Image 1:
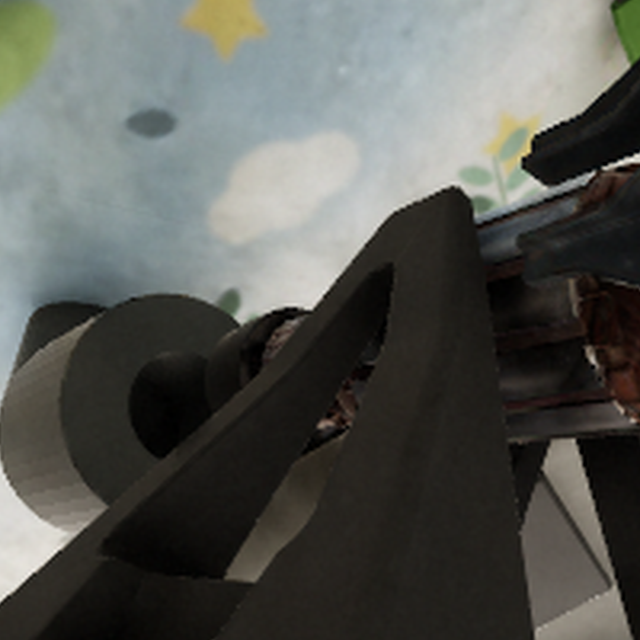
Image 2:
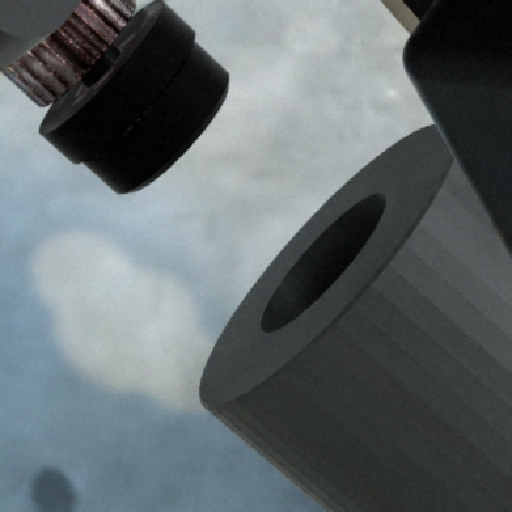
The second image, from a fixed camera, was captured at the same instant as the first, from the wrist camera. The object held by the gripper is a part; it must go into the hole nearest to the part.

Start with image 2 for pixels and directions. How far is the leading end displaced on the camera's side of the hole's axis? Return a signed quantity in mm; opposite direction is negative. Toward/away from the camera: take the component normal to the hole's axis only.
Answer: 0.3

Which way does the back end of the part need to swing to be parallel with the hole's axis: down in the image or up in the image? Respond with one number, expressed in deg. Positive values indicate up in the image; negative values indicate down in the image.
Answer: -1

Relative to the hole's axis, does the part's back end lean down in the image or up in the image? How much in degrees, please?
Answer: up, 1°

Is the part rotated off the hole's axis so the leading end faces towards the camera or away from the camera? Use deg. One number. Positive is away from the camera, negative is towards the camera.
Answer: 4

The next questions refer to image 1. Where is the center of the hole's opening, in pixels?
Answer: (185, 407)

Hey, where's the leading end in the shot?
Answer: (255, 384)

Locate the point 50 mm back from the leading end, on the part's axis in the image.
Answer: (411, 349)

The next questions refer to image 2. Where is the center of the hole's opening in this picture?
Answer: (322, 262)

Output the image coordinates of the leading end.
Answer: (177, 137)

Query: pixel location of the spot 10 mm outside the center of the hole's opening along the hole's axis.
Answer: (277, 222)

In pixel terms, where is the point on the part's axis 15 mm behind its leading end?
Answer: (109, 75)

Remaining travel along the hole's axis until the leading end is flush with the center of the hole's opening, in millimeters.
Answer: 31.6 mm

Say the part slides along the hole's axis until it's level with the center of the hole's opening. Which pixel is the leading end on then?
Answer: (321, 264)

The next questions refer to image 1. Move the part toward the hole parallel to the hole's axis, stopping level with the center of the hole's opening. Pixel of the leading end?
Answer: (184, 407)
